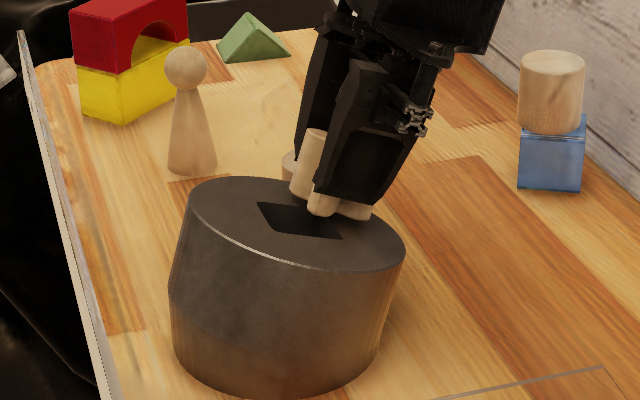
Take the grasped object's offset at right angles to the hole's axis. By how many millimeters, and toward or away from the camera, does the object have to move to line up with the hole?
18.4 mm toward the camera.
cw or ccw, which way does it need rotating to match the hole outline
cw
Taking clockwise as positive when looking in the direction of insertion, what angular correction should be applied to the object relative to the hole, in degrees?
8°
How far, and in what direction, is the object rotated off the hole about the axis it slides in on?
8 degrees counterclockwise
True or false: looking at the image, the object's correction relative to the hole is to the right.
False
